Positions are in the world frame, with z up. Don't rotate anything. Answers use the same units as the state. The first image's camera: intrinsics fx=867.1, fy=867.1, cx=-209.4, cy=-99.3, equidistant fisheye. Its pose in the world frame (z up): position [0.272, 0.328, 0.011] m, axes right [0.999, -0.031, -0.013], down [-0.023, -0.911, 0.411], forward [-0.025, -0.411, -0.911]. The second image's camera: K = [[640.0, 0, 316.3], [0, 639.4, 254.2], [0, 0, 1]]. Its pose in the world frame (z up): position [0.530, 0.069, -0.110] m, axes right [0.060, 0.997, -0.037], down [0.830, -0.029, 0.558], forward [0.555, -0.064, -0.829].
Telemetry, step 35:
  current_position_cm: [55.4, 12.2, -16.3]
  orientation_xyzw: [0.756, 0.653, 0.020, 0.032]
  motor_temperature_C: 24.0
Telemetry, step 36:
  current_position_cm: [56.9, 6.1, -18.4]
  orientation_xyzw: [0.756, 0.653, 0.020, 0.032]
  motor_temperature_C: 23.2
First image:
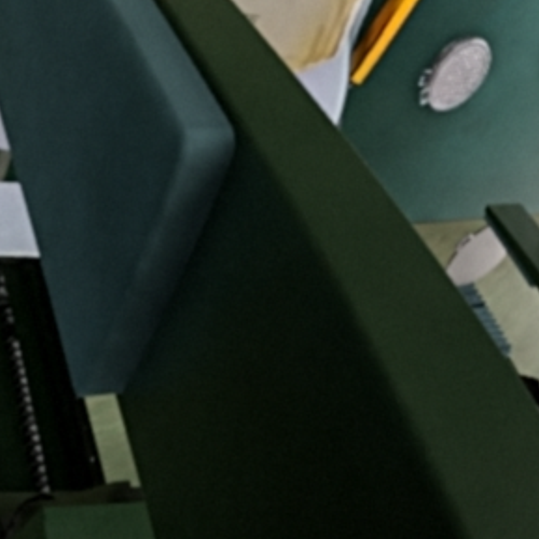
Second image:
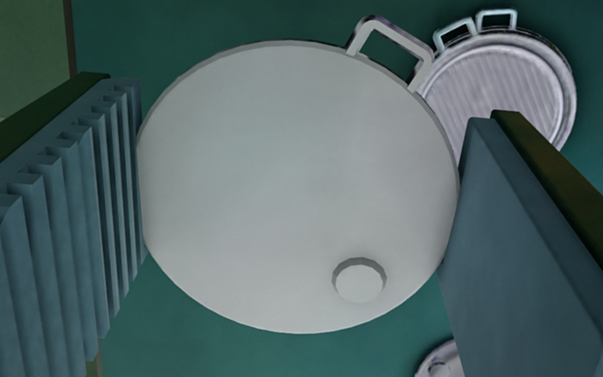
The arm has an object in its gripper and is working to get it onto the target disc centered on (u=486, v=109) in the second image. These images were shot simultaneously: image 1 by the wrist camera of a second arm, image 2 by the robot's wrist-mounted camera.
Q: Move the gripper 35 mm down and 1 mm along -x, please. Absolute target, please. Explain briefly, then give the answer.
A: Now at [56.9, 6.1, -18.4]
Move by [-0.1, 0.0, -3.5]
x: 56.9 - 0.1 = 56.8
y: 6.1 + 0.0 = 6.1
z: -18.4 - 3.5 = -21.9
Answer: [56.8, 6.1, -21.9]
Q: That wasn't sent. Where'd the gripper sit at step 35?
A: [55.4, 12.2, -16.3]
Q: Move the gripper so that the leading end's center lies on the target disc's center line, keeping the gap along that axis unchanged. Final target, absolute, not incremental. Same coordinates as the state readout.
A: [59.1, 10.0, -18.4]
